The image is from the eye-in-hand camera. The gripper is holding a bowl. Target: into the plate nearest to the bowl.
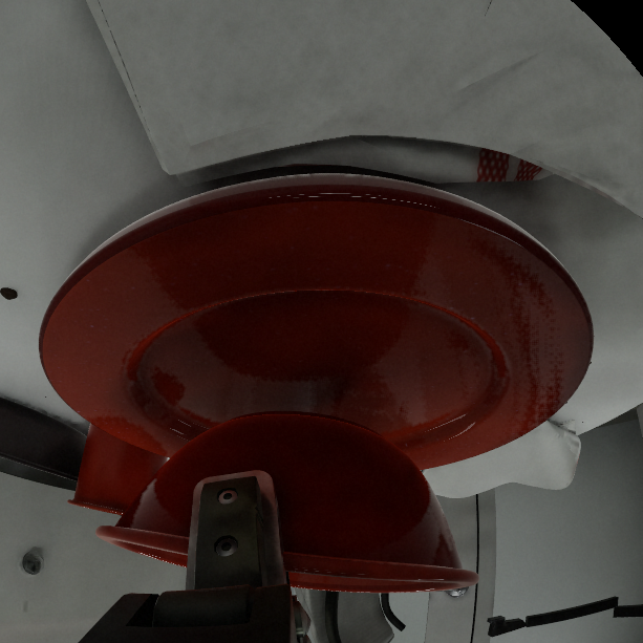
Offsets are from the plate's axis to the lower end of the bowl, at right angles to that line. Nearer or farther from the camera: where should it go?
nearer

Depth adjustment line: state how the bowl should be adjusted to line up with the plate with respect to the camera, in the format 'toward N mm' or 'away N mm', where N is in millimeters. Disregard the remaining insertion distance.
toward 11.3 mm

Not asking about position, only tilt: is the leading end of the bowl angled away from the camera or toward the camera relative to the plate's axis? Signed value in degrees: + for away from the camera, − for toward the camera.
10

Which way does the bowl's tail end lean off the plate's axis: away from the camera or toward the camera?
toward

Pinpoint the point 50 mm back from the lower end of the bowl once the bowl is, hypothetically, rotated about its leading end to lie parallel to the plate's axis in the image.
(296, 559)

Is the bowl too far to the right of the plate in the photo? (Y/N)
N

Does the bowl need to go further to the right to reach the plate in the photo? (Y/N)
Y

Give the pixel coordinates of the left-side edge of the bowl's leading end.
(212, 450)

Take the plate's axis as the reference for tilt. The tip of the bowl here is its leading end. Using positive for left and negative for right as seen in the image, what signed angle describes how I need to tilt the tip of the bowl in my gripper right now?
4°

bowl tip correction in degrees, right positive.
-4

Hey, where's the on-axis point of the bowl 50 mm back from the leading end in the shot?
(288, 558)

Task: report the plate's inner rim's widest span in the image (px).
512 px

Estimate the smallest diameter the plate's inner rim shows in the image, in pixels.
246 px

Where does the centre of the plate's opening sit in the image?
(326, 425)

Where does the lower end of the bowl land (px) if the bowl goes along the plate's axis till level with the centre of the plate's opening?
(303, 432)

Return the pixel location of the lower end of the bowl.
(302, 459)
